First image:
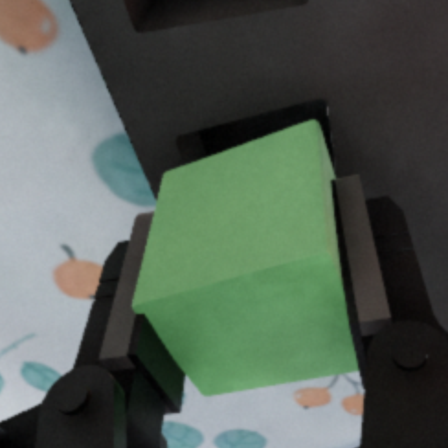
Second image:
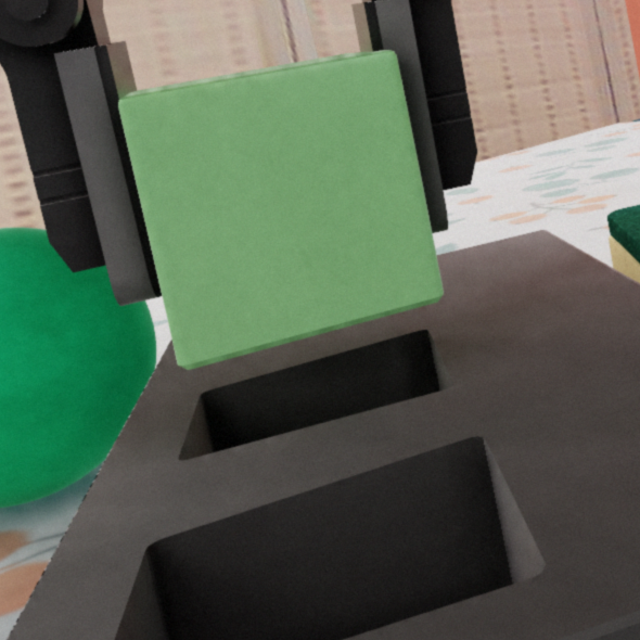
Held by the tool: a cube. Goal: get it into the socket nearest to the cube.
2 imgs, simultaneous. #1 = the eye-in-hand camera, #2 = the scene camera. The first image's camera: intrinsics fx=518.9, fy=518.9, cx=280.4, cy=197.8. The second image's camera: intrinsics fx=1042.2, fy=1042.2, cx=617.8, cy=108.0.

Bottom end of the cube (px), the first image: [261, 200]
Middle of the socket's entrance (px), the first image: [262, 175]
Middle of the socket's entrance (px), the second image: [320, 386]
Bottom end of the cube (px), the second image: [304, 308]
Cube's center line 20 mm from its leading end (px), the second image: [279, 185]
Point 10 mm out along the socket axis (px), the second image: [307, 325]
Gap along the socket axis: 12.4 mm
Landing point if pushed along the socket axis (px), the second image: [321, 383]
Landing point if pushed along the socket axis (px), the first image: [262, 170]
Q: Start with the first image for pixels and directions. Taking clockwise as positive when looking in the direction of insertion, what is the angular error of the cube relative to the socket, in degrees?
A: -6°
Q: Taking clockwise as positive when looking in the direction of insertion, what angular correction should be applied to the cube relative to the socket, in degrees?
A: 6°
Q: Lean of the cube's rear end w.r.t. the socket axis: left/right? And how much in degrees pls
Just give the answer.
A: 1° right
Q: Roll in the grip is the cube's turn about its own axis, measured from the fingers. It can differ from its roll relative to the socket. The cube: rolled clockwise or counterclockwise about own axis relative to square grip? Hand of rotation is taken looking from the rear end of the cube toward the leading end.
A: Counterclockwise
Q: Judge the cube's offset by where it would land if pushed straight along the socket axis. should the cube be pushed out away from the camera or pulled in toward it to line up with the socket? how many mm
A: pushed out away from the camera, 1.8 mm
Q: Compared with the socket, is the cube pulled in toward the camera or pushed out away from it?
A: Pulled in
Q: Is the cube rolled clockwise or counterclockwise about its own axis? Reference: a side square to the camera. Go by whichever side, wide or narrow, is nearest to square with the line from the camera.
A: Counterclockwise
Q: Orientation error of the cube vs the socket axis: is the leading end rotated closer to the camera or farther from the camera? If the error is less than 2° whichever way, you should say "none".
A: Closer
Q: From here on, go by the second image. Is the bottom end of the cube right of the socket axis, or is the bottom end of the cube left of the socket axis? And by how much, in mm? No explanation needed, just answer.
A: 0.2 mm right
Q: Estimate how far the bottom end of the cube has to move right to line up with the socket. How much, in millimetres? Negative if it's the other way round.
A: -0.2
